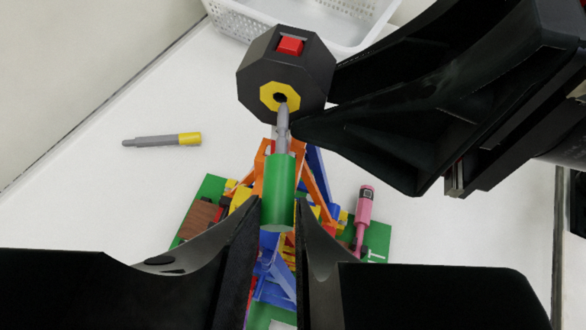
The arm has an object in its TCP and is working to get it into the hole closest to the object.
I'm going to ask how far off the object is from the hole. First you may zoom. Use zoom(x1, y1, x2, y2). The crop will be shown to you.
zoom(230, 70, 330, 170)
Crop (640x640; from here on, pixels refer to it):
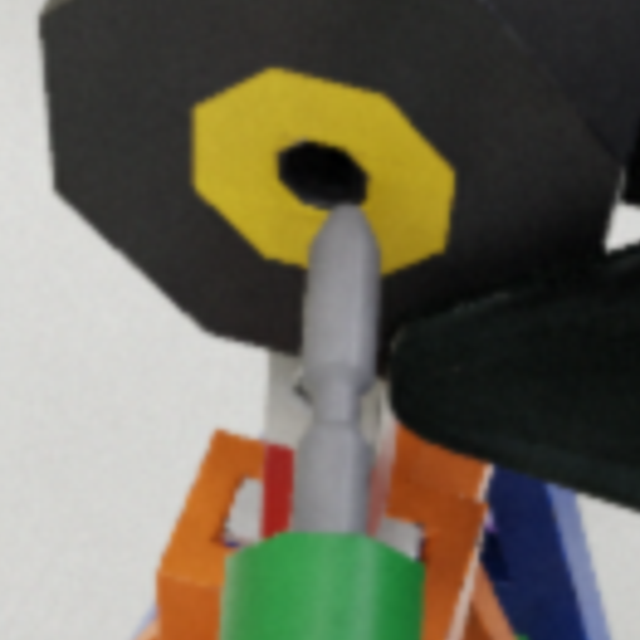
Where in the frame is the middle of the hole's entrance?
[321, 179]
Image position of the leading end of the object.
[347, 211]
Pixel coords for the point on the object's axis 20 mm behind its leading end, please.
[335, 422]
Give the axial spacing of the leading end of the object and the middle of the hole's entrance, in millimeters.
1
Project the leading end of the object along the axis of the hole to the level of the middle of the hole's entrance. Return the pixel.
[351, 199]
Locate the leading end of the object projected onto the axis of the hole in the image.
[317, 191]
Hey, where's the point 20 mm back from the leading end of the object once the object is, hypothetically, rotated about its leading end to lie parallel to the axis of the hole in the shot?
[281, 394]
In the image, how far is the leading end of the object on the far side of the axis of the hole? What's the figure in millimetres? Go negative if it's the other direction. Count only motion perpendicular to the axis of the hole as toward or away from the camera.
+1
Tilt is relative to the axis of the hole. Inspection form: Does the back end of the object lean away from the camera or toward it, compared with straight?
The back end leans 6° away from the camera.
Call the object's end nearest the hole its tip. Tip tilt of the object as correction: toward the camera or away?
As correction, the tip should be tilted 6° away from the camera.
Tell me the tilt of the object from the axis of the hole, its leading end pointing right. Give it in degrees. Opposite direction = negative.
-14
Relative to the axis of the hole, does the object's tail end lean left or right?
right
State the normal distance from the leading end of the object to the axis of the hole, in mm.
3
